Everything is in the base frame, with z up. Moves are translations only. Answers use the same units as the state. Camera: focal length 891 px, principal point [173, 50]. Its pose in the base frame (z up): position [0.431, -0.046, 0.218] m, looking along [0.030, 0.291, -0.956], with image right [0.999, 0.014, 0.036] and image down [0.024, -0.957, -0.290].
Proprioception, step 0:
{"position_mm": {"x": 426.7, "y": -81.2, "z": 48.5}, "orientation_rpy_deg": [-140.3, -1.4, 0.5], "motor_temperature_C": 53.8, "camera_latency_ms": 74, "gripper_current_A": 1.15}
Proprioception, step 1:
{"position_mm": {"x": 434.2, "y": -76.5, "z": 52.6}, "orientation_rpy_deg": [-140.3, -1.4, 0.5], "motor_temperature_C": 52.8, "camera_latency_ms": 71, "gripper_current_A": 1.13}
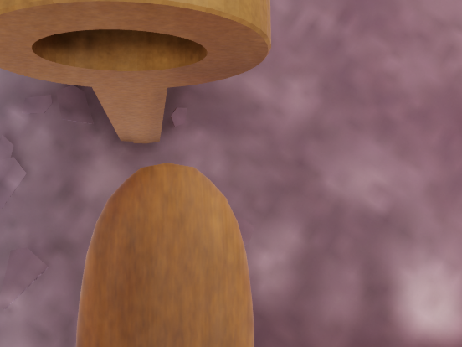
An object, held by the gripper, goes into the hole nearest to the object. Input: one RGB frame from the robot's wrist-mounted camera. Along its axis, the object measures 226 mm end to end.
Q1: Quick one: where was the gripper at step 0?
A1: {"x": 426.7, "y": -81.2, "z": 48.5}

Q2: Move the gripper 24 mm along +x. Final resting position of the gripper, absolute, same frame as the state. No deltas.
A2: {"x": 458.2, "y": -76.5, "z": 52.6}
